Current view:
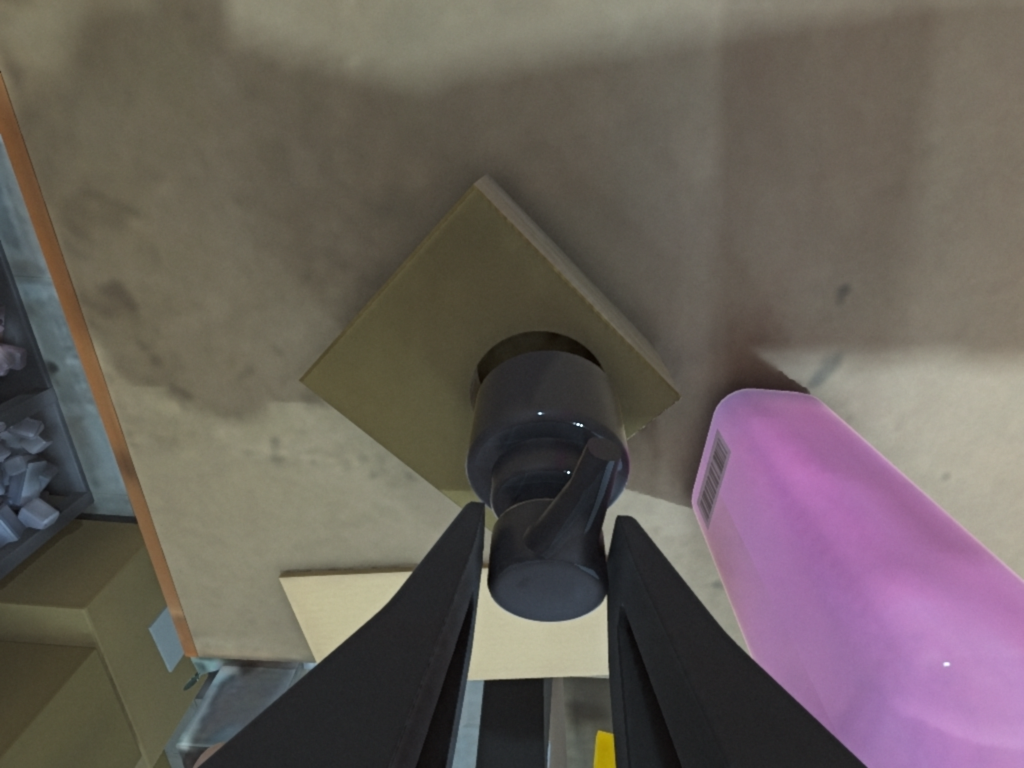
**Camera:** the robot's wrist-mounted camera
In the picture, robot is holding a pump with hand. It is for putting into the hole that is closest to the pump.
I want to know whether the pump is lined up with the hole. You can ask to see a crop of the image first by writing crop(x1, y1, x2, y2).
crop(350, 260, 720, 630)
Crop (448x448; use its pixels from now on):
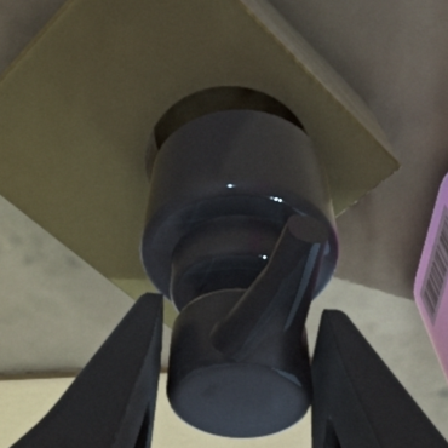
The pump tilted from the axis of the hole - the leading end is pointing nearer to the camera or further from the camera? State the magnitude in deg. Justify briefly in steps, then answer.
If it were straight, the pump would be seen about 28° from end-on
It's seen about 40° from end-on
Its rear end leans 40 - 28 = 12° further from the camera, so its leading end points nearer to the camera
Final answer: nearer, 12°
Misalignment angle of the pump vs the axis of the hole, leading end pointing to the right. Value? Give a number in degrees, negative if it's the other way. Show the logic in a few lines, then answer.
Leading end at (238, 182)
30 mm back along its center line: (238, 297)
If it were straight, that would be at (241, 270)
The difference has a component of 3.2 px to the left
At about 6.13 px/mm, that's 3.2 / 6.13 = 0.5 mm
Its rear end leans asin(0.5 / 30) = 1° that way, so its leading end points to the right
Final answer: 1
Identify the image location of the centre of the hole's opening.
(228, 164)
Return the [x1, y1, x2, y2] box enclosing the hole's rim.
[145, 85, 312, 235]
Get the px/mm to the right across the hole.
4.7
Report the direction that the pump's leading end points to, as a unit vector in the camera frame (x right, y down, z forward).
[0.05, -0.60, 0.80]
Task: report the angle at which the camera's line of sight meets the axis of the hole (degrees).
27°
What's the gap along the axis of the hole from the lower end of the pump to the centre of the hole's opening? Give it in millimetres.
7.8 mm
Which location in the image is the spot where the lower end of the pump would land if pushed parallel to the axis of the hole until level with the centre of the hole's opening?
(237, 164)
